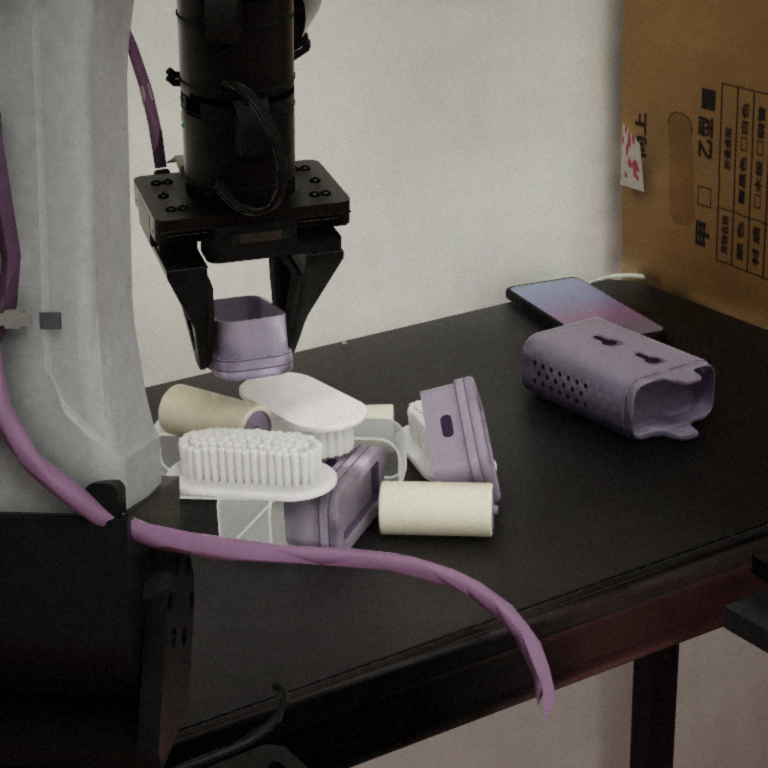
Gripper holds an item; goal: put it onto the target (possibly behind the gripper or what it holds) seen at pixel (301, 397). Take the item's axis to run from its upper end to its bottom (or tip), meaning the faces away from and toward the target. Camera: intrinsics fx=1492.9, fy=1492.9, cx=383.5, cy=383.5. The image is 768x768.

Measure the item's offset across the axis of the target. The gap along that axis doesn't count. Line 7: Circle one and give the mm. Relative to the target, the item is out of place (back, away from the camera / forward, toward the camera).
Forward, toward the camera, 12.6 mm
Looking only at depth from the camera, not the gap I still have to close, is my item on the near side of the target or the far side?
It's on the near side.
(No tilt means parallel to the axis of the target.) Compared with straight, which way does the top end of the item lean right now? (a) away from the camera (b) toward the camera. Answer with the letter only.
a
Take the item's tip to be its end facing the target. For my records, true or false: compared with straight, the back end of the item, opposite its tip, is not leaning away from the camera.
False
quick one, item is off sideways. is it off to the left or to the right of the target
to the left
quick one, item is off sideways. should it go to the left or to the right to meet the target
to the right
